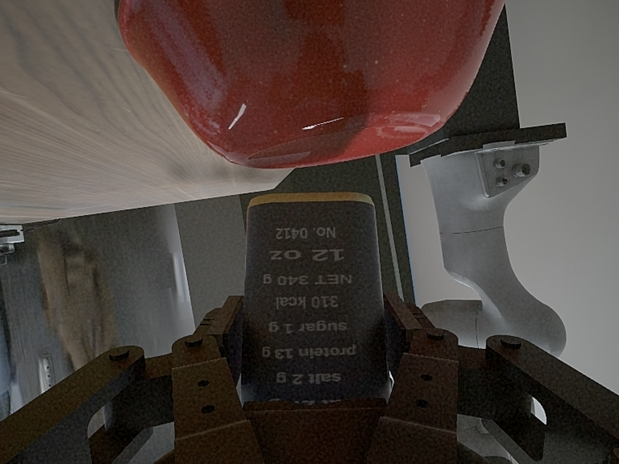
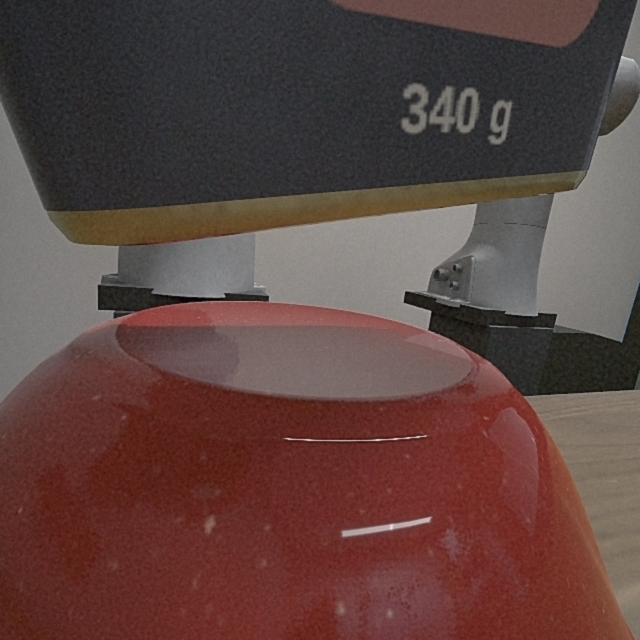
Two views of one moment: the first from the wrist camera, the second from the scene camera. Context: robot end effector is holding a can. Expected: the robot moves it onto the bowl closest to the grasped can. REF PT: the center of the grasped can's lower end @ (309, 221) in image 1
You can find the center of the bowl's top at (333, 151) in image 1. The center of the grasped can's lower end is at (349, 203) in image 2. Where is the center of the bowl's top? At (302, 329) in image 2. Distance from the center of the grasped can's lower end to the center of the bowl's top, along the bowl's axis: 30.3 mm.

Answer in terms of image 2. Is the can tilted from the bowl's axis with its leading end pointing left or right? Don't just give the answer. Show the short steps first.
Leading end at (349, 203)
20 mm back along its center line: (348, 83)
If it were straight, that would be at (362, 93)
The difference has a component of 16.7 px left
At about 5.46 px/mm, that's 16.7 / 5.46 = 3.1 mm
Its tail end leans asin(3.1 / 20) = 9° that way, so its leading end points right
Answer: Right

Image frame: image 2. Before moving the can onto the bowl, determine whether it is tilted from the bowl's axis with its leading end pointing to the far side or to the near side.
Far side

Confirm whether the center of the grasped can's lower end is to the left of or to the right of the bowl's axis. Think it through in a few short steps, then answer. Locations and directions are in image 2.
Leading end at (349, 203), bowl at (302, 329)
Gap along the axis ≈ 30.3 mm
Pushed straight on, it lands at (331, 347)
Its miss has a component of 30.3 px right
Scale that way ≈ 4.19 px/mm
Offset = 30.3 / 4.19 = 7.2 mm
Answer: Right

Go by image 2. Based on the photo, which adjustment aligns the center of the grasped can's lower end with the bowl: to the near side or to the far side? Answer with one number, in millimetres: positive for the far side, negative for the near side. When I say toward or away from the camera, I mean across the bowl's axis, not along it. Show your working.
Image 2: leading end at (349, 203), bowl at (302, 329)
Image 1: leading end at (309, 221), bowl at (333, 151)
Let g be the gap along the axis, d the offset away from image 2's camera, and s the offset to the right in image 2
s ≈ 7.2 mm
In image 2 it looks 26.3 mm out along the axis: 0.97 g + 0.22 d - 0.01 s = 26.3
In image 1 it looks -15.5 mm across the axis (right is positive): 0.81 d - 0.59 s = -15.5
Solving: g = 30.3 mm, d = -13.9 mm
Answer: 13.9
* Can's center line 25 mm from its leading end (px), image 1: (311, 275)
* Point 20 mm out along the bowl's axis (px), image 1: (340, 194)
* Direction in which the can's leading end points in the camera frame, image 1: [-0.02, -0.98, 0.20]
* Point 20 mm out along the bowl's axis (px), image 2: (311, 251)
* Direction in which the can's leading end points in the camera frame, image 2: [0.05, 0.91, 0.41]
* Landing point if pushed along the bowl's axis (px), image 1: (300, 156)

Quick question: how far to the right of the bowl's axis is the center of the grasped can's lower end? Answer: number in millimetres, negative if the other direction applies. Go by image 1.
-15.6

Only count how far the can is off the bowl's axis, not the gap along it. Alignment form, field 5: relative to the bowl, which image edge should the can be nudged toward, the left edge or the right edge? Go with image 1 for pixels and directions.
Right edge
